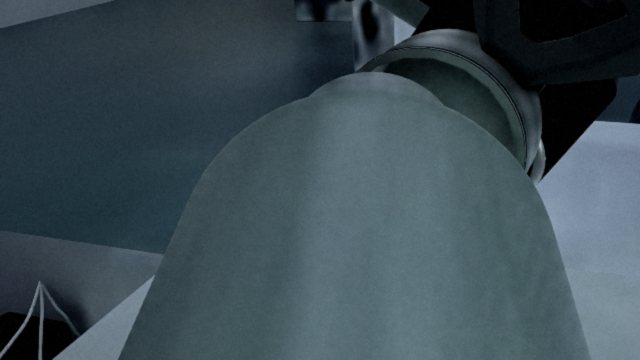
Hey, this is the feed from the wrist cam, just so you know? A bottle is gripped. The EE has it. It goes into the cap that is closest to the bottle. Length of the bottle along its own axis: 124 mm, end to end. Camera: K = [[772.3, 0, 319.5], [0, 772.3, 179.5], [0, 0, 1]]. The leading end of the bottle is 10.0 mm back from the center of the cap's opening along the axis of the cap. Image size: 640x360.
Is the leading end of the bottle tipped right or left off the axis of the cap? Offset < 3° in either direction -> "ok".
Left
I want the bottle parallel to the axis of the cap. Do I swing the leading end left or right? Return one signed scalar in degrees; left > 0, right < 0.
-18
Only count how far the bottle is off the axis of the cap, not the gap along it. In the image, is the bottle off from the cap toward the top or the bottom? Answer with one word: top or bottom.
top
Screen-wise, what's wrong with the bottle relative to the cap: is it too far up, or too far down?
It's too far up on the screen.
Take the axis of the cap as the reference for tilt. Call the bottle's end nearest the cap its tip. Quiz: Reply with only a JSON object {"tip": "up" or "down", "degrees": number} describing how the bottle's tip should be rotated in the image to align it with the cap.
{"tip": "down", "degrees": 9}
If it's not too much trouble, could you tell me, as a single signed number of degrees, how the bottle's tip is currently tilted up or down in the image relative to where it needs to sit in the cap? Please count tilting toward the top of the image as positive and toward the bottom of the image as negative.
+9°
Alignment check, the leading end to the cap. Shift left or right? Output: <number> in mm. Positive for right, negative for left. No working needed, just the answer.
+9.6
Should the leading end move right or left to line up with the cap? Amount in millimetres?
9.6 mm right
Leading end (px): (372, 151)
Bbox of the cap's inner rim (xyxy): [335, 57, 516, 235]
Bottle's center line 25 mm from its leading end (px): (368, 206)
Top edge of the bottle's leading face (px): (373, 71)
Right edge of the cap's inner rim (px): (516, 162)
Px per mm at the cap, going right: 3.9
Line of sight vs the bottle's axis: 29°
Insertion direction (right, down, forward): [0.40, -0.34, 0.85]
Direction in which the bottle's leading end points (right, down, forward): [0.09, -0.51, 0.85]
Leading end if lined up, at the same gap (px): (409, 162)
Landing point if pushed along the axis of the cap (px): (385, 139)
